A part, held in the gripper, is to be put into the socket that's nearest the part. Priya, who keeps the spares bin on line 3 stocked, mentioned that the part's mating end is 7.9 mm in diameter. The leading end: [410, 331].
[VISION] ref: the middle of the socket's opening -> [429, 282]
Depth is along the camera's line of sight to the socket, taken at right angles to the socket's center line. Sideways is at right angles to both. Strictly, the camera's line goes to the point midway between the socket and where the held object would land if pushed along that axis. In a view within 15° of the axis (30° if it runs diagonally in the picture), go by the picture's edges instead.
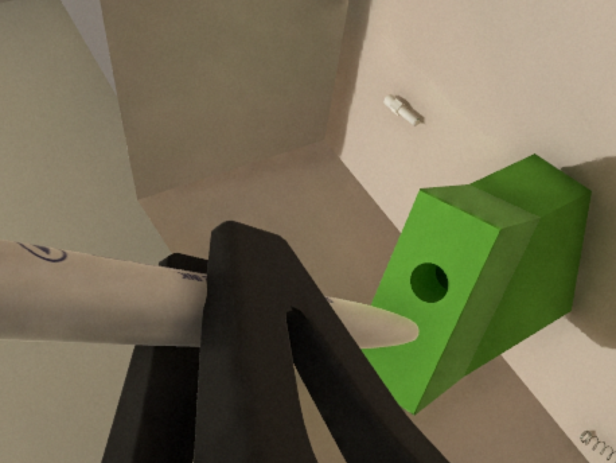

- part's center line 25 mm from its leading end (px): [352, 325]
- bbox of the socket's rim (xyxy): [410, 262, 448, 302]
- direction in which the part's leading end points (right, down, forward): [0.60, 0.21, 0.77]
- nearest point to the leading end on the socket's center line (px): [405, 291]
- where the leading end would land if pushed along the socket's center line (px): [433, 319]

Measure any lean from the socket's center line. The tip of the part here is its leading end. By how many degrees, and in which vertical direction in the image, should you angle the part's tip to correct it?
14° up

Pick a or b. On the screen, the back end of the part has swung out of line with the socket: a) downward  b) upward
b

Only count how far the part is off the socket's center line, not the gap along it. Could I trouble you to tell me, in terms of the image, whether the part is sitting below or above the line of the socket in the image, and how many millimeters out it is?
Below, 8.1 mm

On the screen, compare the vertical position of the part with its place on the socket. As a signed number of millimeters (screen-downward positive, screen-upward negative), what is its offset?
+8.1 mm
